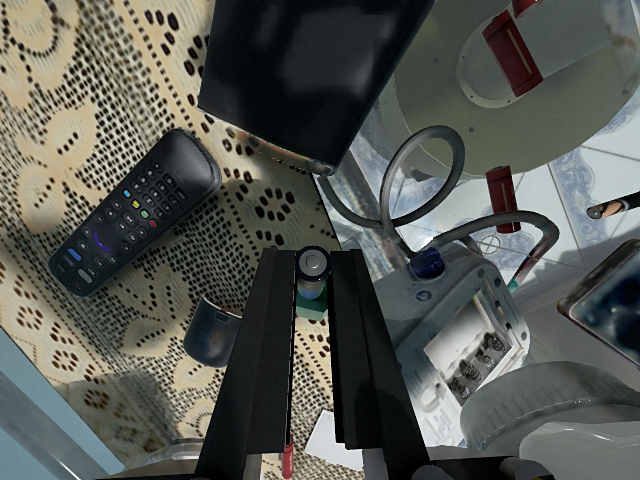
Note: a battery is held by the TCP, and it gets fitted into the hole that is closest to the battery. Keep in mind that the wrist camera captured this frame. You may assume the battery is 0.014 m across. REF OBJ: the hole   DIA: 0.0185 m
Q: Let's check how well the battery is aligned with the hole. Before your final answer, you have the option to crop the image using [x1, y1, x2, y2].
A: [240, 220, 350, 330]
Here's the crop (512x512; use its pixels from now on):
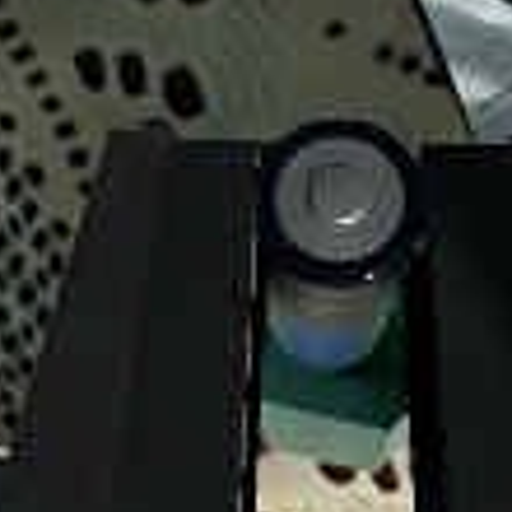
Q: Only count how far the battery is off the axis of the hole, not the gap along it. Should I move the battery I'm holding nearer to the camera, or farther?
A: I should move it farther.
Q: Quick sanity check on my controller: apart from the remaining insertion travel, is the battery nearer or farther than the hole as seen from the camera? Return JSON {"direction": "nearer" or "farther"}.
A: {"direction": "nearer"}
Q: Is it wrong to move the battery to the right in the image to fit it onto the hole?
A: No
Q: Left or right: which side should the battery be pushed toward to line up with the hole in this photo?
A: right
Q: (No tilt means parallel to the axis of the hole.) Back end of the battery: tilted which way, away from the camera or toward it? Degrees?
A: Toward the camera, 7°
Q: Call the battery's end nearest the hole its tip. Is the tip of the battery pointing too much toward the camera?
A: No
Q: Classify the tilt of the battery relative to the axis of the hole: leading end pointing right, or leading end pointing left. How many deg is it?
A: 1° left
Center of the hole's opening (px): [349, 303]
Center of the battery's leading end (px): [327, 314]
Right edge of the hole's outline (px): [422, 309]
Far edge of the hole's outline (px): [355, 235]
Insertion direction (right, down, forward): [-0.06, 0.51, 0.86]
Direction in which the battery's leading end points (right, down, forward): [-0.06, 0.40, 0.91]
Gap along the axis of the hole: 1.3 mm
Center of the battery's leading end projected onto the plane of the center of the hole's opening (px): [327, 317]
